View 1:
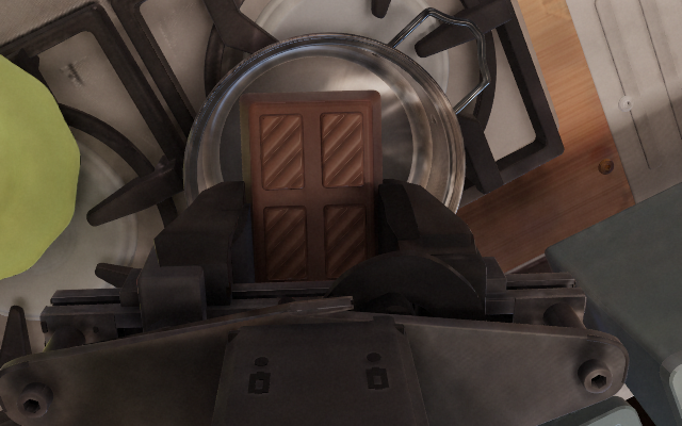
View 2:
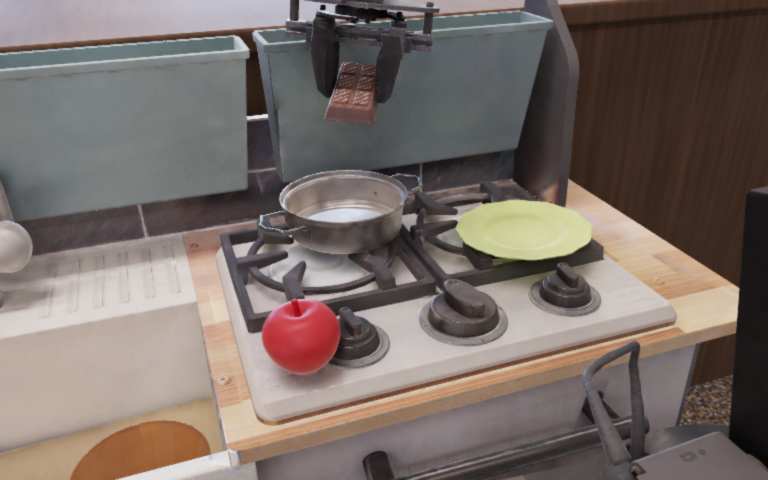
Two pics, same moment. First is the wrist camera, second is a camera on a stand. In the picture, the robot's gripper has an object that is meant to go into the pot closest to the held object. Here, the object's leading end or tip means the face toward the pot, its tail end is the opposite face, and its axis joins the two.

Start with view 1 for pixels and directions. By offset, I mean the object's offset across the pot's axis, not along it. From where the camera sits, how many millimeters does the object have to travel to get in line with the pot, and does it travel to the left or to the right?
9.1 mm, to the right
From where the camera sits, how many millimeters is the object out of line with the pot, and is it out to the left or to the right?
9.1 mm, to the left
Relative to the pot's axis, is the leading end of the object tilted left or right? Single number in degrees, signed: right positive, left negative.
+1
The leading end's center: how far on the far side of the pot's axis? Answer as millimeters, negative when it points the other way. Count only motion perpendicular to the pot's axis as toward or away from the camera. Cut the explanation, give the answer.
-13.6
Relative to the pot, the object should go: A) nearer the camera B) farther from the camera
B
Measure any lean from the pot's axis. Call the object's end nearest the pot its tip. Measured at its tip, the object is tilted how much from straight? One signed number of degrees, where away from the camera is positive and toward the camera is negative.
+14°
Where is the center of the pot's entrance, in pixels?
(328, 177)
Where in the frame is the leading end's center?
(314, 234)
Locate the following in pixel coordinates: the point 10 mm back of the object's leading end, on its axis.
(314, 240)
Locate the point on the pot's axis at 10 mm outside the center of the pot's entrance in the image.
(332, 186)
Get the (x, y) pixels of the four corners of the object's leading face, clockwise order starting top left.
(239, 93), (380, 89), (386, 367), (251, 372)
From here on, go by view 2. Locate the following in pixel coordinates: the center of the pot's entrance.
(343, 194)
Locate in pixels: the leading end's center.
(355, 98)
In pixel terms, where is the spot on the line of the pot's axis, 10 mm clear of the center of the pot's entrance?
(343, 182)
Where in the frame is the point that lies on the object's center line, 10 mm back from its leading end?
(355, 85)
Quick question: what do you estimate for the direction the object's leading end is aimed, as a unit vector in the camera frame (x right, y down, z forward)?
[-0.06, 0.75, 0.65]
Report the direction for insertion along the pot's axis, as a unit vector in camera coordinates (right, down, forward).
[0.01, 0.88, 0.47]
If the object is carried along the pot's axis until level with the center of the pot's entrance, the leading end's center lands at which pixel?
(358, 200)
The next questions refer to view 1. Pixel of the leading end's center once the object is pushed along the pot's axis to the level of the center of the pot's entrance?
(290, 151)
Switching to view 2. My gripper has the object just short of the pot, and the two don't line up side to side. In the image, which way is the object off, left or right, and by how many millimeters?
Right, 11.2 mm
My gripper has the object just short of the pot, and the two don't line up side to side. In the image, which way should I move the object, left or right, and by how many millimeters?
Left, 11.2 mm
